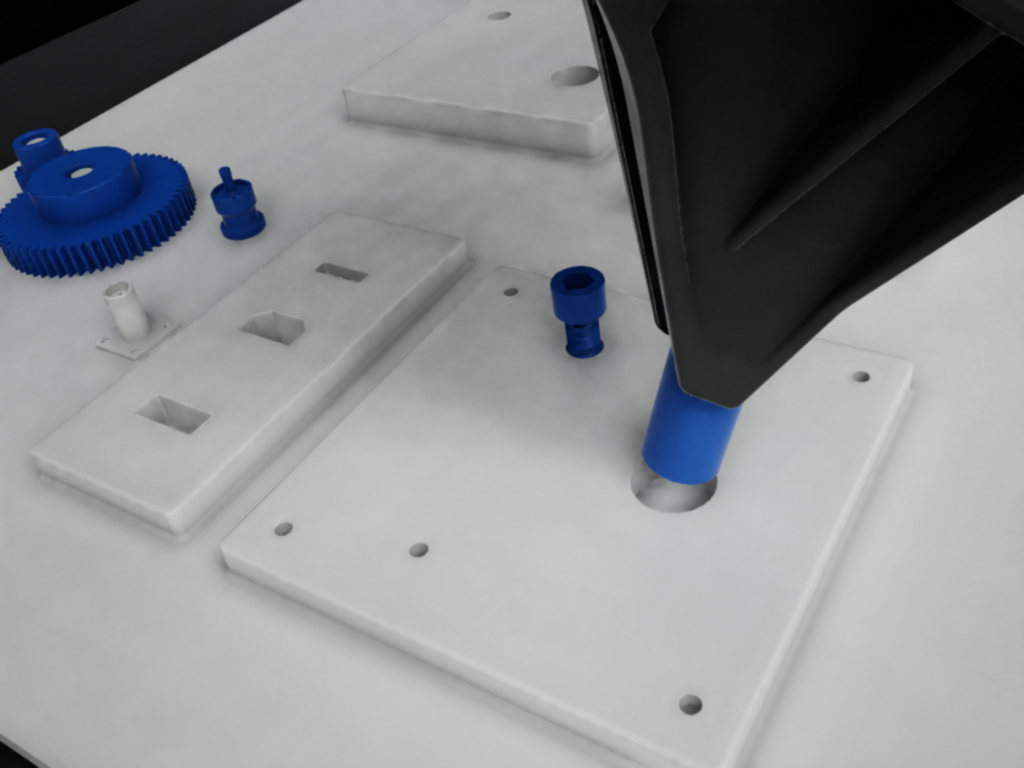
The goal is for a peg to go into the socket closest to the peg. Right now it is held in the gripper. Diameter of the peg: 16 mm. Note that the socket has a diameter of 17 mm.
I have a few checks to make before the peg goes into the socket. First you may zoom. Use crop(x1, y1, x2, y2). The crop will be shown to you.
crop(600, 380, 780, 560)
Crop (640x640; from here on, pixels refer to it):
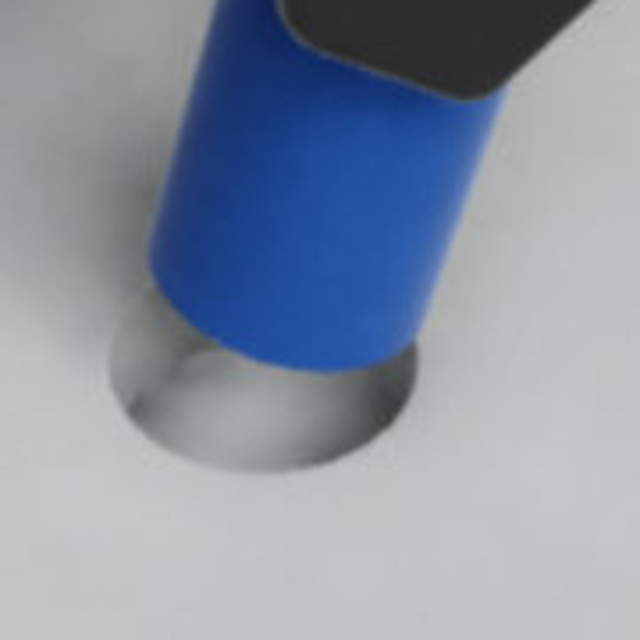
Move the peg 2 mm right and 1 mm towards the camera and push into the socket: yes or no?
No. That move goes the wrong way. Tilt the peg's rear end 15 degrees left and 2 degrees towards the camera, pivoting on its leading end. Move the peg 2 mm left and 1 mm towards the camera. Then guide it straight in.
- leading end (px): (285,276)
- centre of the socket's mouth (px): (261,357)
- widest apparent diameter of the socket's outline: 307 px
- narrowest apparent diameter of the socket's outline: 216 px
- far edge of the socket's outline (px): (257,251)
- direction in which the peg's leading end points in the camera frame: [-0.13, 0.77, 0.62]
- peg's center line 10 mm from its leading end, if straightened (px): (280,144)
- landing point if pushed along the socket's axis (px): (287,344)
